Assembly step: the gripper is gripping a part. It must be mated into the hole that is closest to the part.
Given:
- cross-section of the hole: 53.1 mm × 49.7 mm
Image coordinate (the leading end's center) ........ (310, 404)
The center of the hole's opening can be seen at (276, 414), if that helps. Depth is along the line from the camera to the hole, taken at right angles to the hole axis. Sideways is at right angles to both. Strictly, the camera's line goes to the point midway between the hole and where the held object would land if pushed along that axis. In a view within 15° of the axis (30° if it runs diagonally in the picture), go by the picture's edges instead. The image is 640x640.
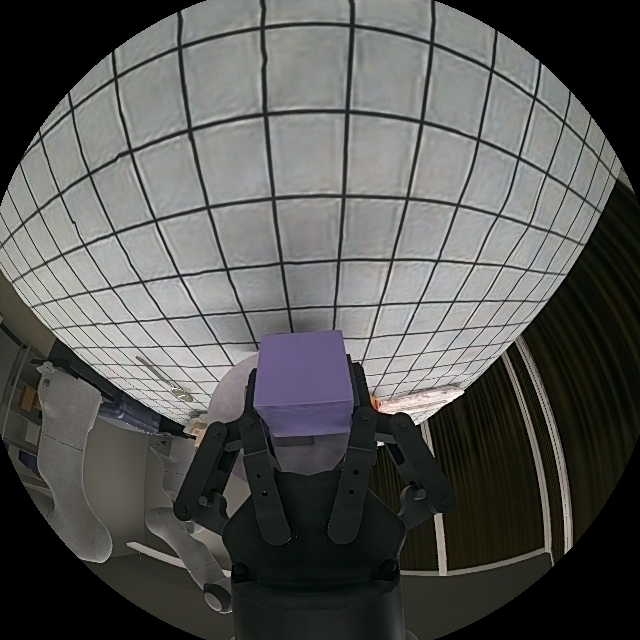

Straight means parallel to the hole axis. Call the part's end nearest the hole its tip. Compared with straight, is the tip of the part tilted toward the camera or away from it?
The tip is tilted 9° toward the camera.
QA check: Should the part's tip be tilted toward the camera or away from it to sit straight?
The tip should be tilted 9° away from the camera.
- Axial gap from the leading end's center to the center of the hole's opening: 13.2 mm
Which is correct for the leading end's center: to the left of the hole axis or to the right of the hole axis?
Right
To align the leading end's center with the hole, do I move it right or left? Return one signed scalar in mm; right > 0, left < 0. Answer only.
-25.6
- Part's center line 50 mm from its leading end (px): (303, 363)
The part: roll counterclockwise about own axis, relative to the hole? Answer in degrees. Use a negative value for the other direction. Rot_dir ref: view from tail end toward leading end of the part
0
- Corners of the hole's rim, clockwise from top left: (244, 385), (310, 382), (314, 445), (241, 446)
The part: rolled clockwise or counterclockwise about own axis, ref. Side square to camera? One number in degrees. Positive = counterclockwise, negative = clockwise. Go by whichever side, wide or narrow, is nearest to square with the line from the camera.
-7
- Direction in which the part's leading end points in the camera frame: [0.05, 0.73, 0.69]
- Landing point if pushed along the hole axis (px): (311, 409)
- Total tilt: 9°
